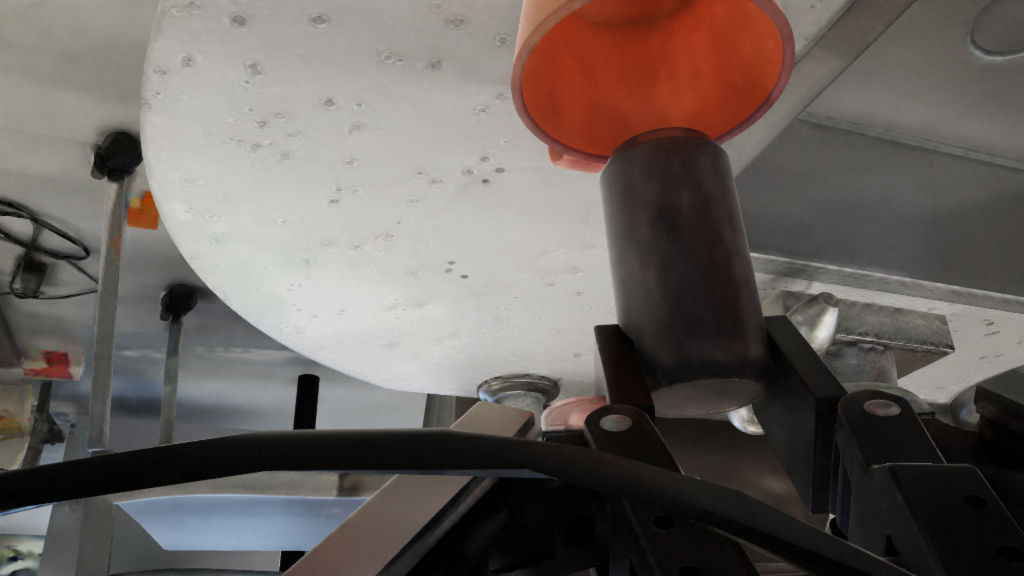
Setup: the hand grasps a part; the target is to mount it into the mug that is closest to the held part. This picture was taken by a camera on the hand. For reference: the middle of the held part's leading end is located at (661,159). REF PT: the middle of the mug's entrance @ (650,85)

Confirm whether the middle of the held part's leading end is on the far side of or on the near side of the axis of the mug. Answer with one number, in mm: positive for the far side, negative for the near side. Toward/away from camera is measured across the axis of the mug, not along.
16.9

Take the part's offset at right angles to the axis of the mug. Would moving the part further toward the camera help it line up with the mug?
Yes

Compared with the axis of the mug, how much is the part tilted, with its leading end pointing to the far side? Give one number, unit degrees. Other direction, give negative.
-2

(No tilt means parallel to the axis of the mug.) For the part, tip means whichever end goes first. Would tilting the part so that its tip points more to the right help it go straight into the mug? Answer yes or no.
yes

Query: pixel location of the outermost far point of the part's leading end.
(665,189)

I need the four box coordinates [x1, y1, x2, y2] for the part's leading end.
[604, 124, 719, 190]

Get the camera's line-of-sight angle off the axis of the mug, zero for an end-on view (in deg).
50 degrees

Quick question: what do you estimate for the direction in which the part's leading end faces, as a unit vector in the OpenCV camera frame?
[-0.06, -0.90, 0.44]

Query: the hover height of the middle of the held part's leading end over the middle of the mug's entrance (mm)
6.9 mm

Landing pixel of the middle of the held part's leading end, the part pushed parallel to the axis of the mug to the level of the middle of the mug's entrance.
(658,134)

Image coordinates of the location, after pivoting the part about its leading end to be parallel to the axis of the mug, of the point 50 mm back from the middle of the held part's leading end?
(690,374)
